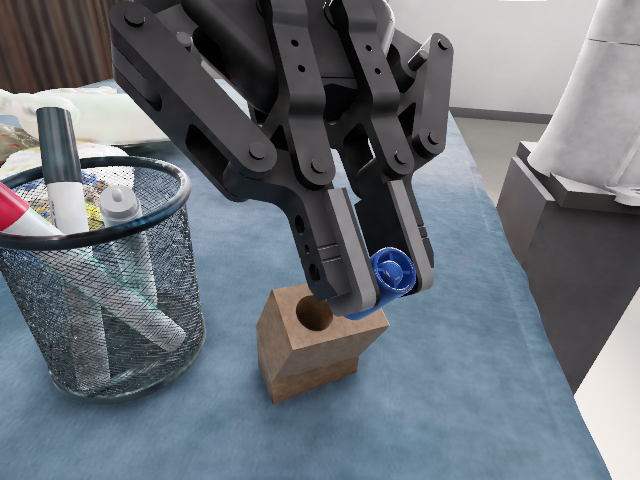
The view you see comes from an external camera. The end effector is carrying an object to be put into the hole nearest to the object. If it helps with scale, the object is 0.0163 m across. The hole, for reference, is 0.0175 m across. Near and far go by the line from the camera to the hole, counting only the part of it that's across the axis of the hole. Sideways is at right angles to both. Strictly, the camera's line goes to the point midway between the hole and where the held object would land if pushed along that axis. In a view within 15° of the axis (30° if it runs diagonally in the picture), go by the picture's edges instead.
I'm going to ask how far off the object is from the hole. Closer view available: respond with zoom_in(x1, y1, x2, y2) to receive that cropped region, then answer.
zoom_in(230, 210, 430, 410)
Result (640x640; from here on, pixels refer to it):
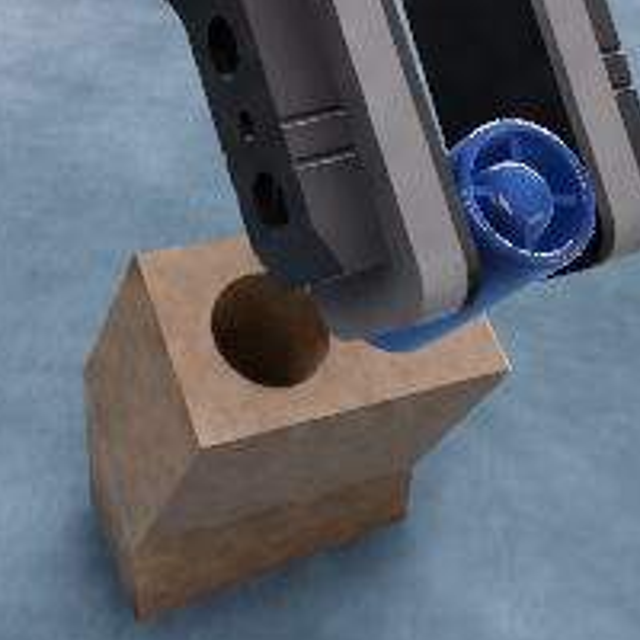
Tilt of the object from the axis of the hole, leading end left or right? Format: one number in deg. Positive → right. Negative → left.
-9
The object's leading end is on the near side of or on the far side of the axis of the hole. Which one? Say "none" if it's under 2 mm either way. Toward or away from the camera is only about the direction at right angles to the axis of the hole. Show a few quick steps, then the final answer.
Leading end at [390, 284], hole at [271, 328]
Gap along the axis ≈ 31.8 mm
Pushed straight in, it lands at [304, 397]
Its miss has a component of 35.9 px to the near side
Scale that way ≈ 6.33 px/mm
Offset = 35.9 / 6.33 = 5.7 mm
Answer: near side
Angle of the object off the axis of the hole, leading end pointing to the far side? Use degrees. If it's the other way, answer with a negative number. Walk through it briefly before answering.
Leading end at [390, 284]
30 mm back along its center line: [528, 192]
If it were straight, that would be at [502, 138]
The difference has a component of 25.0 px to the near side
At about 7.35 px/mm, that's 25.0 / 7.35 = 3.4 mm
Its rear end leans asin(3.4 / 30) = 7° that way, so its leading end points to the far side
Answer: 7
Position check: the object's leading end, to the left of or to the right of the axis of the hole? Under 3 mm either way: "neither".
right
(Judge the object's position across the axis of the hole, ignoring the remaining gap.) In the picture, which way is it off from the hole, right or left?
right
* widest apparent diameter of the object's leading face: 142 px
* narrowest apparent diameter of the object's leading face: 118 px
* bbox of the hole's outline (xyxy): [210, 273, 330, 387]
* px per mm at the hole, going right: 7.2
